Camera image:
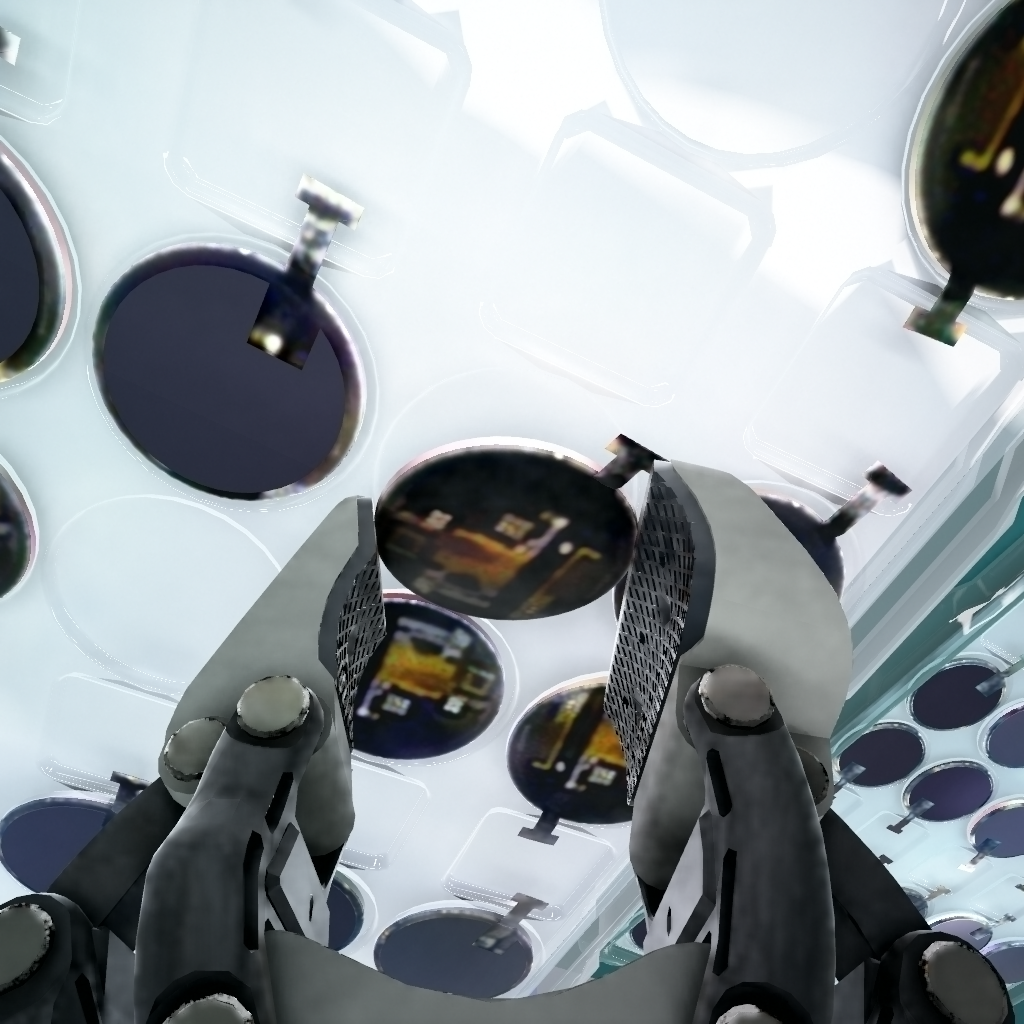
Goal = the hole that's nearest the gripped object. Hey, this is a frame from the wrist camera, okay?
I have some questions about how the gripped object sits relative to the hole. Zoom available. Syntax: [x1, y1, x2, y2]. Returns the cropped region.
[190, 230, 720, 760]
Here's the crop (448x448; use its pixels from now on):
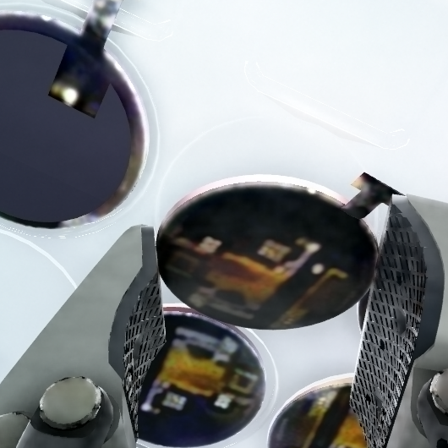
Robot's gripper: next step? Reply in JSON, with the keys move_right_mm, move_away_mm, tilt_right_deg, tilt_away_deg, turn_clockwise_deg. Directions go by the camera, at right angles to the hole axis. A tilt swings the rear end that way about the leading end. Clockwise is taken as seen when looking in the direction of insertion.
{"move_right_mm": 0.0, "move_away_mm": -3.0, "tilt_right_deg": 1, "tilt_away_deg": -18, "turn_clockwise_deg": 0}
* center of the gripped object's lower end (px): (267,255)
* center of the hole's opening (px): (267,222)
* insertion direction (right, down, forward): [0.01, -0.49, 0.87]
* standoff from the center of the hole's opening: 9.1 mm
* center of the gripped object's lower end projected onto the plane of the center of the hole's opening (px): (267,234)
